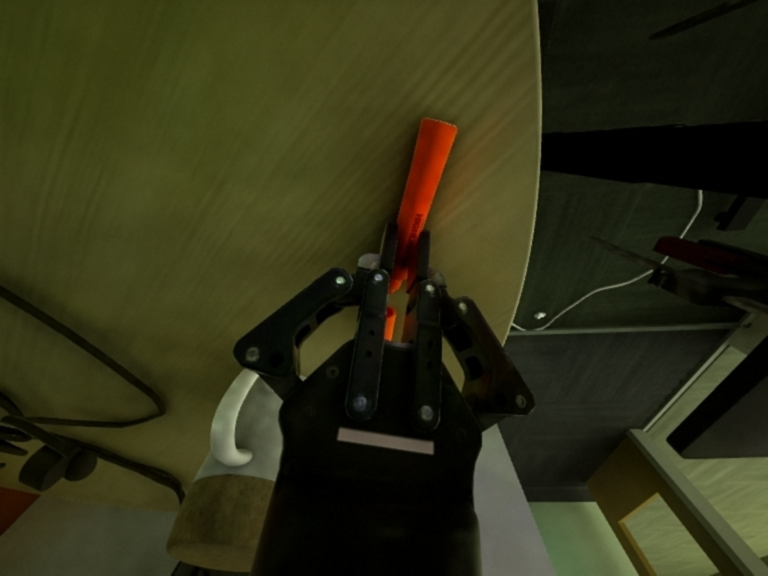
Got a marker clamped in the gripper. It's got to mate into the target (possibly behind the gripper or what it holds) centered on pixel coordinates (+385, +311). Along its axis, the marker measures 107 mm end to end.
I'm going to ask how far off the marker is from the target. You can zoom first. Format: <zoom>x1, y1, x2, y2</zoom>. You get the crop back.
<zoom>340, 240, 440, 340</zoom>
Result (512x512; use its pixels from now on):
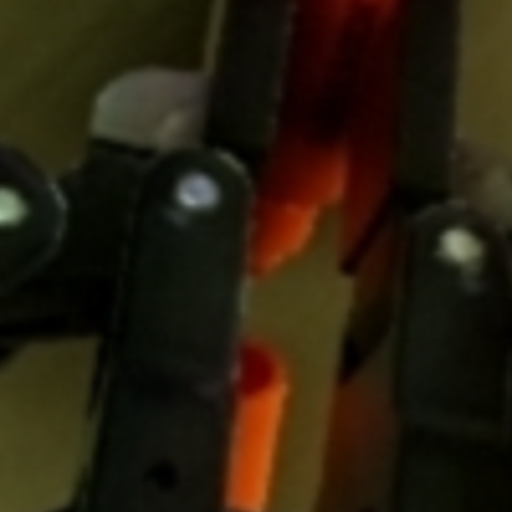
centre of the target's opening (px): (234, 367)
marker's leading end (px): (249, 282)
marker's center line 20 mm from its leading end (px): (285, 163)
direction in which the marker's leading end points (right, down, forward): [-0.23, 0.81, 0.53]
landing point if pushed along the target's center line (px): (237, 362)
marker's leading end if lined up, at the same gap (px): (246, 287)
